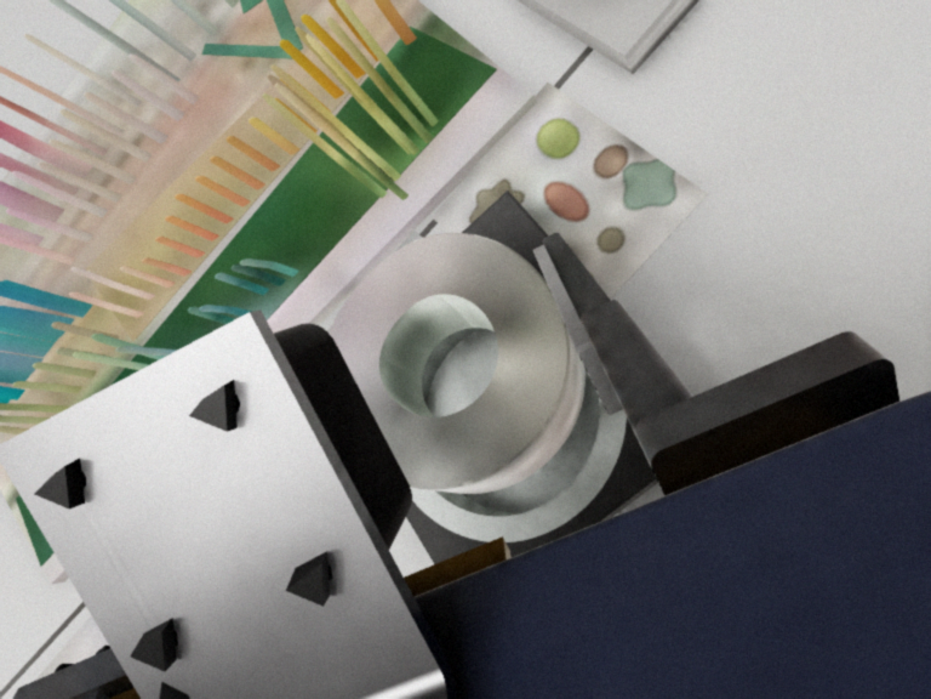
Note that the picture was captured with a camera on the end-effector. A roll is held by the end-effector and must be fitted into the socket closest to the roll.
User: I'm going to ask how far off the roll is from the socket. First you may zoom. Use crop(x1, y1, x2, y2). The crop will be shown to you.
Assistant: crop(280, 120, 700, 540)
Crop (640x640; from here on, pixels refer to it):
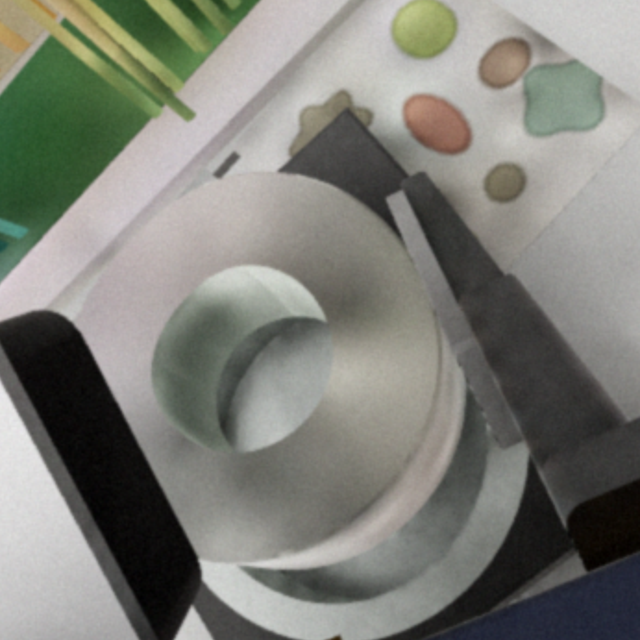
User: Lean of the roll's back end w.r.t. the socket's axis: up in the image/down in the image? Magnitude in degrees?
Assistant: up, 6°
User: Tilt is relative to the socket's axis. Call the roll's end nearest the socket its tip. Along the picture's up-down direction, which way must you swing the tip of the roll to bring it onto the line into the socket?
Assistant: Upward
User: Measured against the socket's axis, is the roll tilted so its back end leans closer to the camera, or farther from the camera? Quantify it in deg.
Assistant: closer, 3°
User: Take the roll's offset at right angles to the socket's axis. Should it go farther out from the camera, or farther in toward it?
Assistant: Farther in toward the camera, 2.2 mm.
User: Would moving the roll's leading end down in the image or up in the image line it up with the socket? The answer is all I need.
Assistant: down
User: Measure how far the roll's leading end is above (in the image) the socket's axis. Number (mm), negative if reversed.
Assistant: 6.7
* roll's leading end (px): [293, 394]
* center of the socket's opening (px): [327, 440]
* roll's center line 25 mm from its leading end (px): [248, 363]
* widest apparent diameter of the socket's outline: 319 px
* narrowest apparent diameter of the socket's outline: 298 px
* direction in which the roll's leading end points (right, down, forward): [0.31, 0.25, 0.92]
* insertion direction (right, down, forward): [0.39, 0.18, 0.91]
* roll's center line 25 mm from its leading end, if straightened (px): [237, 375]
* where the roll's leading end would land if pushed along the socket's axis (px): [327, 407]
